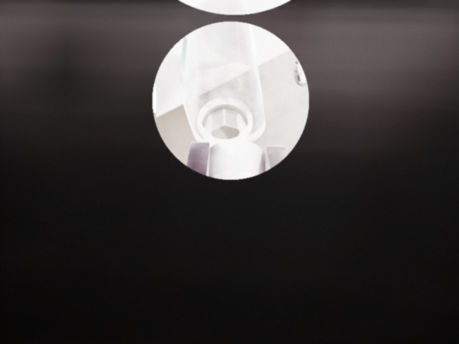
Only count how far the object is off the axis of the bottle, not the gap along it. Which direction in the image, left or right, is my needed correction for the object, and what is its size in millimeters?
Left, 3.7 mm
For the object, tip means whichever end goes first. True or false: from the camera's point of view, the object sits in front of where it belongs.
True
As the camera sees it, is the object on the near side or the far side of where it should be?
the near side
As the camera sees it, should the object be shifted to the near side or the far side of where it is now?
the far side
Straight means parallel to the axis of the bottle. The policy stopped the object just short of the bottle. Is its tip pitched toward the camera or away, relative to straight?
Its tip is pitched toward the camera.
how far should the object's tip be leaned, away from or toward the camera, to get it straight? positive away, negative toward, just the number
+16°
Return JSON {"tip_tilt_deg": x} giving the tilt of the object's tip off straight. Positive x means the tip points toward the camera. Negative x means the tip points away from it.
{"tip_tilt_deg": 16}
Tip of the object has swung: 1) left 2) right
2
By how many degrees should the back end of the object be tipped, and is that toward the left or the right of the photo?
3°, toward the right.
